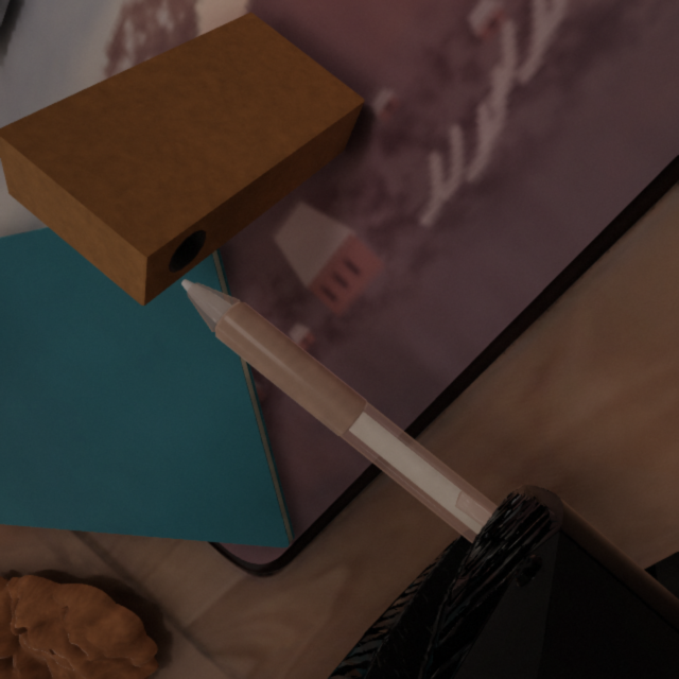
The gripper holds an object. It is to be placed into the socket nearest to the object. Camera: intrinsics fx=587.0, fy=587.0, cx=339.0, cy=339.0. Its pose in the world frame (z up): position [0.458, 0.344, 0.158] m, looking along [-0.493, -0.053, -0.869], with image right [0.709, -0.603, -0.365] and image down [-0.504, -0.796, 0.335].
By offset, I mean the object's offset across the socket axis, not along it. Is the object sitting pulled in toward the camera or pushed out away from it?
Pulled in toward the camera, 7 mm.

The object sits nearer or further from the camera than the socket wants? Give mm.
Nearer, 7 mm.

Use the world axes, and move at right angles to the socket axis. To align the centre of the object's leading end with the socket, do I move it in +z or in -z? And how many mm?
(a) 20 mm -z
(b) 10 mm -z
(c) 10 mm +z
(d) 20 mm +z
b

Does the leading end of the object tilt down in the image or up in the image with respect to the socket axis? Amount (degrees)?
down, 1 degree

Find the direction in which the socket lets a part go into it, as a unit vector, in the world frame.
[-0.27, 0.96, 0.00]

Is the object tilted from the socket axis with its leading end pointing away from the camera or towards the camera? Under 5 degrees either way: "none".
none

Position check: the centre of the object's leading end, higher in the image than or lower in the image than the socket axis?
lower

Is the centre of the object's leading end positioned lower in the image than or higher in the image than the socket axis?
lower
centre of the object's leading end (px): (183, 281)
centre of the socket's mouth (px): (187, 251)
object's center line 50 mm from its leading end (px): (351, 416)
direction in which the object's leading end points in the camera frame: [-0.78, -0.62, 0.07]
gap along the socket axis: 7 mm
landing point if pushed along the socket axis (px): (161, 263)
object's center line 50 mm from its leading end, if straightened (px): (349, 419)
